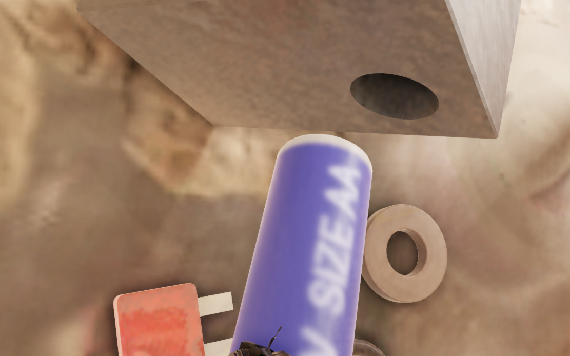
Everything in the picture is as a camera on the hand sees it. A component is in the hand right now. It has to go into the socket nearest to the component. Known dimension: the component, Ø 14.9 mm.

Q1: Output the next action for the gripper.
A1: Swing the component's back end 5.4 degrees to the left and 17.2 degrees away from the viewer, pivoting on its leading end. Shift the component 8 mm to the right and 5 mm away from the viewer. Then guide it straight in.
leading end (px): (326, 156)
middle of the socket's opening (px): (393, 97)
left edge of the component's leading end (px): (283, 148)
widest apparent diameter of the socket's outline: 90 px
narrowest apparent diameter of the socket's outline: 43 px
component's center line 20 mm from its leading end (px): (305, 270)
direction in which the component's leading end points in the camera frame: [0.15, -0.78, 0.61]
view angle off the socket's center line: 62.1 degrees
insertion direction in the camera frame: [0.26, -0.90, 0.34]
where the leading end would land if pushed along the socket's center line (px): (349, 72)
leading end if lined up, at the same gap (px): (373, 179)
